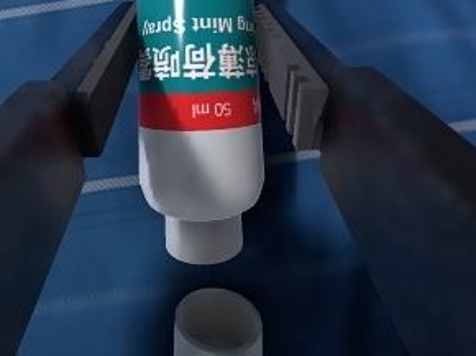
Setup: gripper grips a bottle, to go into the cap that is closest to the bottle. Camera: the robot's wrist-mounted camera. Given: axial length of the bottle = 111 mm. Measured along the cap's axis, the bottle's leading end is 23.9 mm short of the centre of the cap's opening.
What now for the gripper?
Tilt the bottle's rear end 4 degrees to the right, pivoting on its leading end. Move the bottle 4 mm to the right and 9 mm away from the viewer. Then slide it straight in.
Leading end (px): [203, 241]
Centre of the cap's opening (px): [217, 316]
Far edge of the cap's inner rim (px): [217, 290]
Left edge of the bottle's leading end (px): [166, 241]
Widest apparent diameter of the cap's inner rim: 77 px
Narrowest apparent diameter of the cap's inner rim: 57 px
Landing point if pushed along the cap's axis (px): [201, 342]
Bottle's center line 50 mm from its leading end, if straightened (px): [208, 56]
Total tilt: 4 degrees
